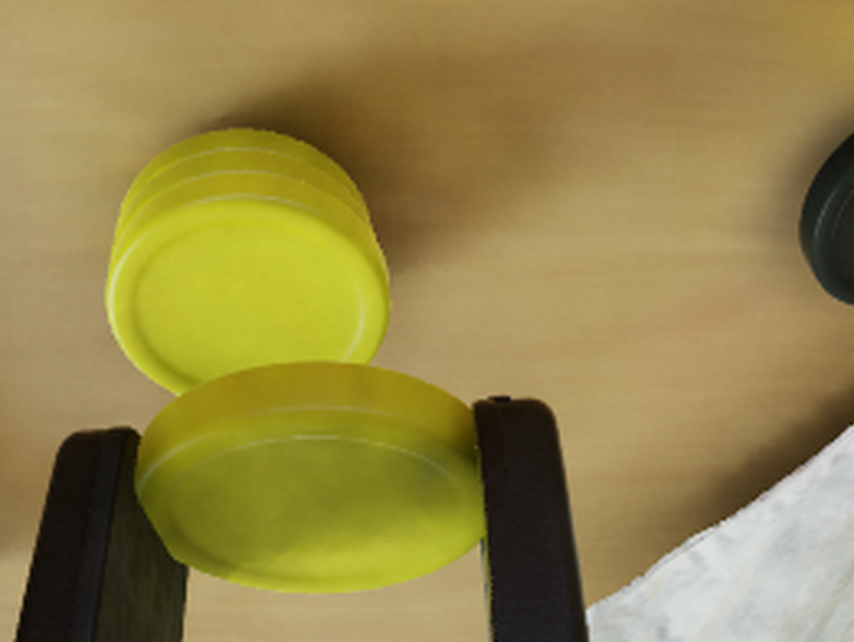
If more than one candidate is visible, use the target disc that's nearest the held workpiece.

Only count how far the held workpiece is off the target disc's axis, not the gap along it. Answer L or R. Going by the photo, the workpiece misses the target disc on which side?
R

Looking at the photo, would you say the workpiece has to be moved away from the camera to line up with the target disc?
Yes

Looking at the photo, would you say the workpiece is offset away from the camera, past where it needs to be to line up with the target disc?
No

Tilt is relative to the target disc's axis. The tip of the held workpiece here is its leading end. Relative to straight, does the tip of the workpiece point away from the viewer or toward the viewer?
toward

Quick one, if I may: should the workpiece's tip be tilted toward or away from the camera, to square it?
Away
